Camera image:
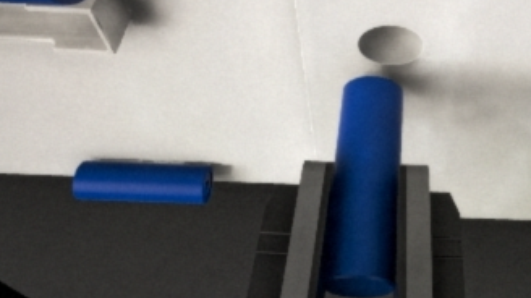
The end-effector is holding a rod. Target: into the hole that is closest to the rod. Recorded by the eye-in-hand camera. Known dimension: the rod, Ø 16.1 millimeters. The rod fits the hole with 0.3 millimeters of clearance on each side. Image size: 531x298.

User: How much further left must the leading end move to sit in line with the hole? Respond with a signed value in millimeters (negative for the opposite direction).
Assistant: -4.0

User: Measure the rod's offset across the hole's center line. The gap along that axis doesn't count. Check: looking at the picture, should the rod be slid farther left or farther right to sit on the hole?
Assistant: Farther right

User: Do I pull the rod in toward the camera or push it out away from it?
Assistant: Pull it in toward the camera, 10.3 mm.

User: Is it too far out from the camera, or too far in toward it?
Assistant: Too far out from the camera, 10.3 mm.

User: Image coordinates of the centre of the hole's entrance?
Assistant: x=390, y=46

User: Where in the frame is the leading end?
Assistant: x=373, y=91

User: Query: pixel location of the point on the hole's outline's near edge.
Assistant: x=392, y=26

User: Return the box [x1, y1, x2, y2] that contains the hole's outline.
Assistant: [358, 26, 423, 64]

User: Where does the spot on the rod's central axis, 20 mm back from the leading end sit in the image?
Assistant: x=367, y=161

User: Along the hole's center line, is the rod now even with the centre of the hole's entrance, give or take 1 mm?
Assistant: No

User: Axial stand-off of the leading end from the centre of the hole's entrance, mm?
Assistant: 7.6 mm

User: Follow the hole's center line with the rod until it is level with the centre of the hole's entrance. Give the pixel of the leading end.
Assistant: x=374, y=68

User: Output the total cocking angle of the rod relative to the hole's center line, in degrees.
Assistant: 1
